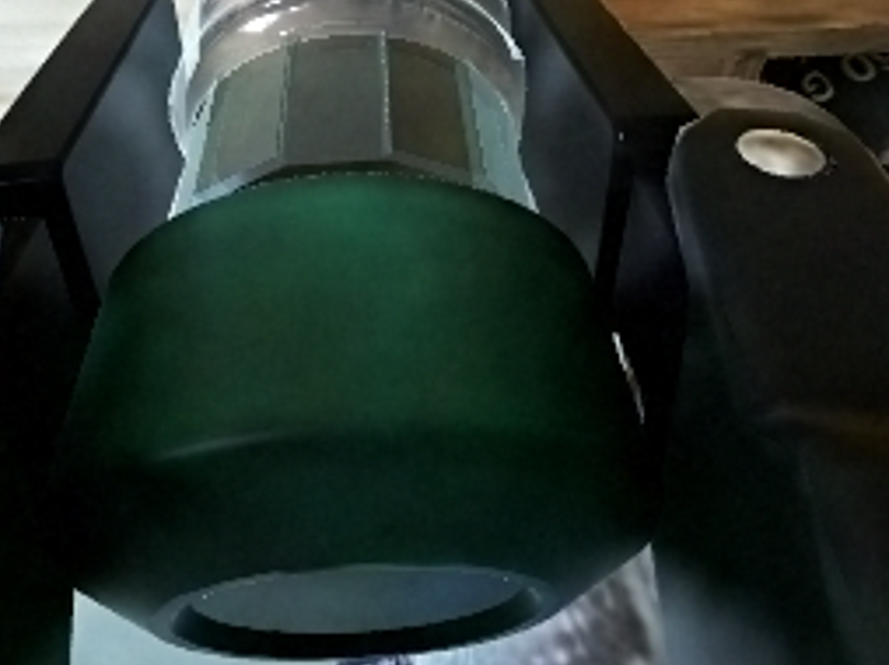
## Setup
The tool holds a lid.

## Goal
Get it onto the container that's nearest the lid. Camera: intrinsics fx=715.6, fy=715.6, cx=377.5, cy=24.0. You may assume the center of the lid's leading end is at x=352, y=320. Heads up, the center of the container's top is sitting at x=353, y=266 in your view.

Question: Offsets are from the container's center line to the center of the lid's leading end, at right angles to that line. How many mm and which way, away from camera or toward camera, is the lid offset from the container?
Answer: 3.7 mm toward the camera.
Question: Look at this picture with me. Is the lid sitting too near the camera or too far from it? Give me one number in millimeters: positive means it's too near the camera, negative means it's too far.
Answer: +3.7 mm
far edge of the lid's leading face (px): x=352, y=418
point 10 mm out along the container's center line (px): x=353, y=374
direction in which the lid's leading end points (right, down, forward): [-0.05, -0.64, 0.76]
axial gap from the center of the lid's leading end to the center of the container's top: 0.0073 m
